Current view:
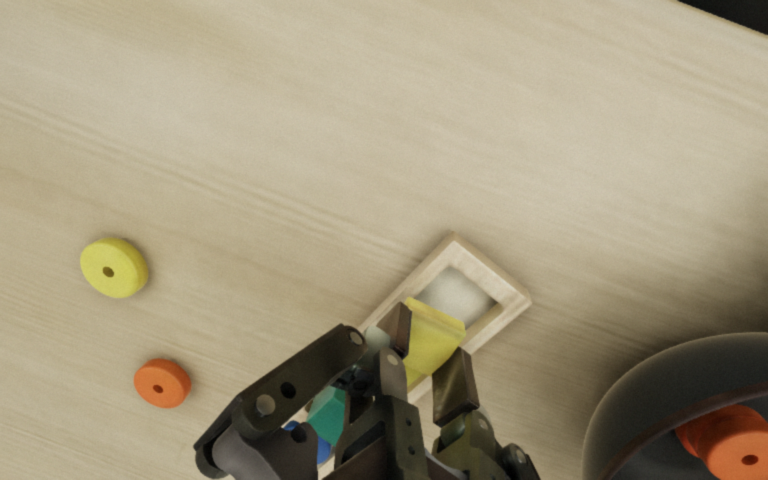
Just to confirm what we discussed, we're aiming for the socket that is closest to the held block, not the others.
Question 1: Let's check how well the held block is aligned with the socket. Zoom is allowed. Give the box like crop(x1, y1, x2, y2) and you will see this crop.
crop(290, 190, 570, 470)
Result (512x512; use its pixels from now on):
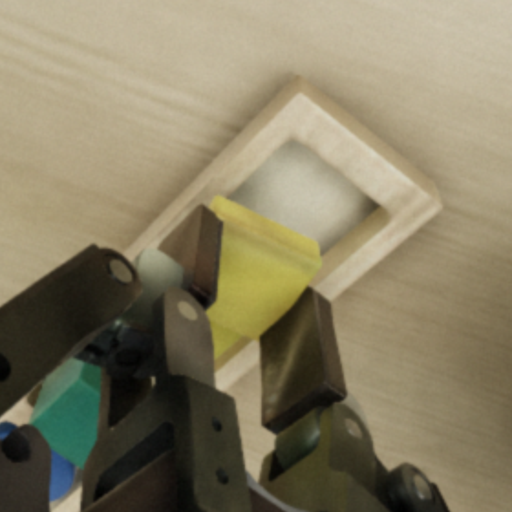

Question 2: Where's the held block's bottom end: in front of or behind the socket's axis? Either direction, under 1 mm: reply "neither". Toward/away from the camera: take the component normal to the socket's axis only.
behind

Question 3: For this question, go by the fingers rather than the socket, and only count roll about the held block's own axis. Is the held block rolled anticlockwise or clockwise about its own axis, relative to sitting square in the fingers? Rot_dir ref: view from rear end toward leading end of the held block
anticlockwise

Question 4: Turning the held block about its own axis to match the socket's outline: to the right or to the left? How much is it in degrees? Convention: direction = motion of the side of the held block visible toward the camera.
12° right

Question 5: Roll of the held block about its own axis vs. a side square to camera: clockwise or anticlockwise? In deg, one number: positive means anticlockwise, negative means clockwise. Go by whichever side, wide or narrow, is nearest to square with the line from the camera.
-29

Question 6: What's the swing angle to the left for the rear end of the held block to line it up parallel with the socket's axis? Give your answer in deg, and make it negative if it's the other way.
3

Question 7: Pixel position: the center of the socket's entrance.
[296, 220]

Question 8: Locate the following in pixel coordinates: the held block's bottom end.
[240, 258]

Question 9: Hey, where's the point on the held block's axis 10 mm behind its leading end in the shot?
[241, 280]

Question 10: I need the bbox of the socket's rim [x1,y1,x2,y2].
[201, 134, 396, 298]

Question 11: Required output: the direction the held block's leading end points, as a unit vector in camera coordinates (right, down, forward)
[0.08, -0.38, 0.92]

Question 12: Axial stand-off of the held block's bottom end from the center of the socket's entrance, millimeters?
9.8 mm

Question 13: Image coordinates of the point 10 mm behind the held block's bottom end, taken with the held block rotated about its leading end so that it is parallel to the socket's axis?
[239, 280]

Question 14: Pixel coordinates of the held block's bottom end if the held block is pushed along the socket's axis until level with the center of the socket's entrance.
[242, 239]

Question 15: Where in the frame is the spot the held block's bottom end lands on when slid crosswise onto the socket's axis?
[297, 240]

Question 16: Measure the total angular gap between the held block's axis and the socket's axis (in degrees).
3
